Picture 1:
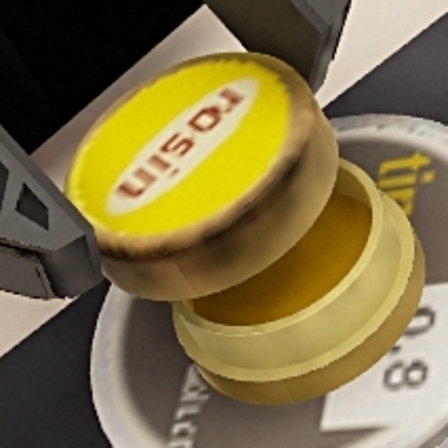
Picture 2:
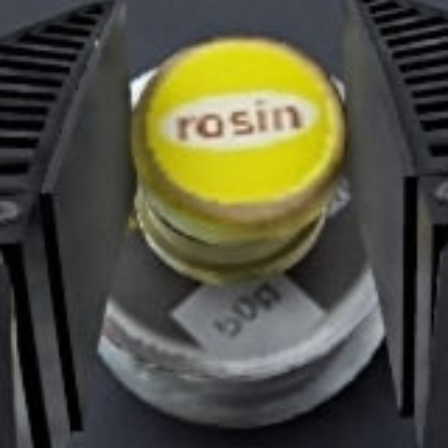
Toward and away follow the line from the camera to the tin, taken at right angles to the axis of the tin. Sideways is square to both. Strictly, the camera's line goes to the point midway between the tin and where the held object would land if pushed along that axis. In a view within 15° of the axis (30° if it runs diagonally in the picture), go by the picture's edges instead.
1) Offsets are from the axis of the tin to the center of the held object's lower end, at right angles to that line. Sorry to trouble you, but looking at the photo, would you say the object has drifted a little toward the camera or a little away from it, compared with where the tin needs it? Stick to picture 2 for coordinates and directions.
toward
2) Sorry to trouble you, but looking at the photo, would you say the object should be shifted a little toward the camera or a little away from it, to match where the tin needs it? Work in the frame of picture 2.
away
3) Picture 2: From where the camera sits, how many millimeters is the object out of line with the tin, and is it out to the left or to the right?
2.1 mm, to the right
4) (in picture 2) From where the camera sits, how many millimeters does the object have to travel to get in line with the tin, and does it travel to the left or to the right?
2.1 mm, to the left
